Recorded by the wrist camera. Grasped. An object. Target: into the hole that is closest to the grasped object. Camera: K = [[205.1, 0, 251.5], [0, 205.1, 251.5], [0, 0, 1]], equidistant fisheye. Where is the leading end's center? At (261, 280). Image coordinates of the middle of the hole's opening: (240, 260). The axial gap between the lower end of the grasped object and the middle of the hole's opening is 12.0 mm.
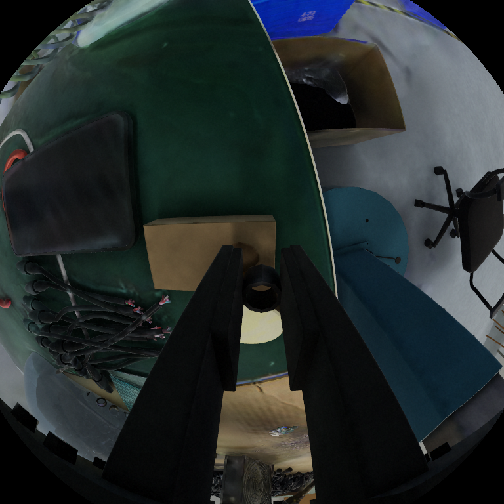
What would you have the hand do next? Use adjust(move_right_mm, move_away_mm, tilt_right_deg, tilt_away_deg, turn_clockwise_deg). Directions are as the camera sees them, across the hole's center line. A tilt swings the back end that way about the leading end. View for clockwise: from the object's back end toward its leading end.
adjust(-8.9, -2.9, 0, -8, 0)

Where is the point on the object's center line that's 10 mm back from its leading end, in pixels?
(261, 296)

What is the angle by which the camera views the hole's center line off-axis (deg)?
22 degrees

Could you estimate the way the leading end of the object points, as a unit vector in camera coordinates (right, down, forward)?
[0.02, -0.46, 0.89]

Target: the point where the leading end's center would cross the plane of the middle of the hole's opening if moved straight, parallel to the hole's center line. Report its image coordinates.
(260, 267)

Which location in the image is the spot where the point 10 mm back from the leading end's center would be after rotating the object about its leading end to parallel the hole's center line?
(262, 293)
